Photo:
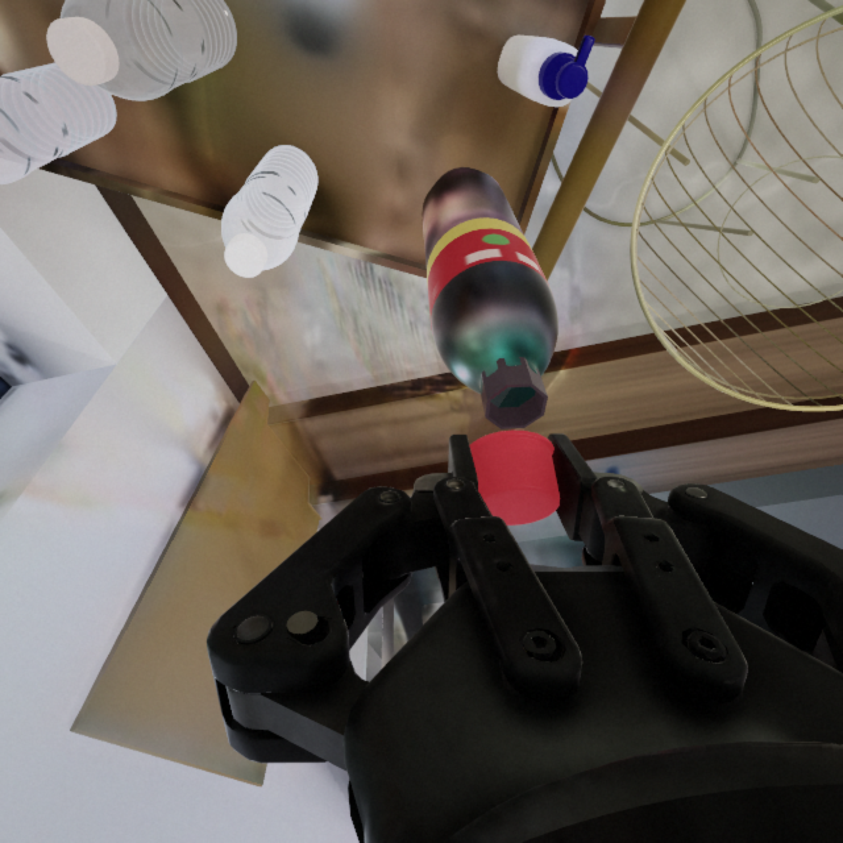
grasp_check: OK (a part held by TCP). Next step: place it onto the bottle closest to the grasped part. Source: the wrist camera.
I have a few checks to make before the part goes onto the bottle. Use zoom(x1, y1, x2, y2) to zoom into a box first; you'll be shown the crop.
zoom(370, 300, 600, 530)
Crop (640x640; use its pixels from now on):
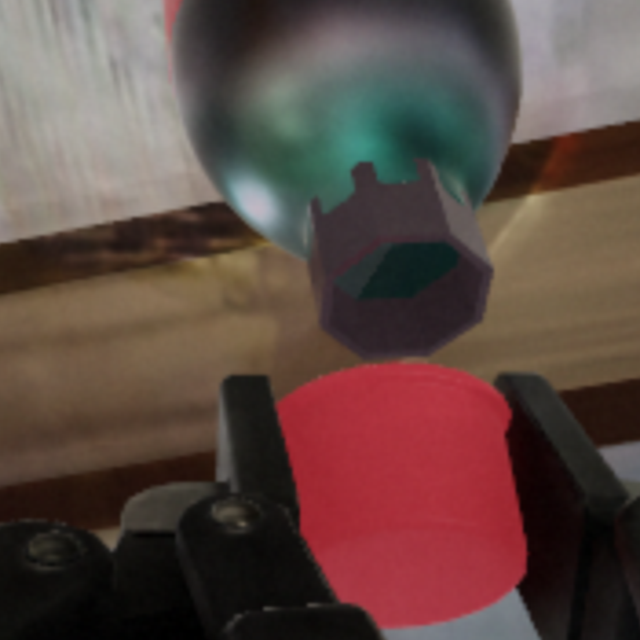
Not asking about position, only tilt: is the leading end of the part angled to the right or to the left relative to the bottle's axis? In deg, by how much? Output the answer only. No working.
Right, 5.5°
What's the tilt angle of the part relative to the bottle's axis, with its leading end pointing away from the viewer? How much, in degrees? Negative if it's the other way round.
-8.3
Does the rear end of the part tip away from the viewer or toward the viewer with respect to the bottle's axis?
Away
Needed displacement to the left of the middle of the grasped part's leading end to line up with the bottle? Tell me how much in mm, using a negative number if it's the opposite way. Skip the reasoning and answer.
-7
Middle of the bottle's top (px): (404, 299)
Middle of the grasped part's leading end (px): (383, 433)
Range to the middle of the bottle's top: 18.7 cm
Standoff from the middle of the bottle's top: 26 mm
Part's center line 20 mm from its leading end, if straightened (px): (413, 559)
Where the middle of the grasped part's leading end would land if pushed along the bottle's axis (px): (351, 301)
